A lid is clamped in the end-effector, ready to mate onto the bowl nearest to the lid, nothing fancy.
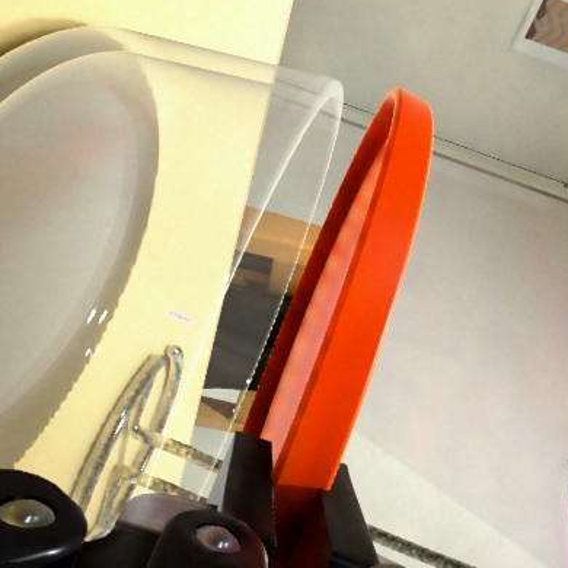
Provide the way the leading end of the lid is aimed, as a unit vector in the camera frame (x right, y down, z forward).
[-0.93, -0.37, -0.05]
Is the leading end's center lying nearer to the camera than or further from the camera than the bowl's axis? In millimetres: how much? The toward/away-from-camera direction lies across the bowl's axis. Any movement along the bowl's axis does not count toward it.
Can't tell exactly from this view: somewhere between 6 mm nearer and 13 mm further. A closer look or another angle would help.
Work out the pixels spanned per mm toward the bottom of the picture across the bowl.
3.6
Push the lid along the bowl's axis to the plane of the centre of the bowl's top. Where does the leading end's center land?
x=256, y=329
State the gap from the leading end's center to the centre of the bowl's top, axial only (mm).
10 mm
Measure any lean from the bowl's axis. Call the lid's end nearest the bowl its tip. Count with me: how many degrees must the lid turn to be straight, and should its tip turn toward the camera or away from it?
5.2 degrees, away from the camera.
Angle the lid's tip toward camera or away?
away
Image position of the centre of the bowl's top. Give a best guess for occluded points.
x=250, y=338
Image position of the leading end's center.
x=288, y=341
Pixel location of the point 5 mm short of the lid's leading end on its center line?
x=303, y=347
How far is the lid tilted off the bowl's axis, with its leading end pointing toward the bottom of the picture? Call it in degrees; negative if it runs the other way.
0.2
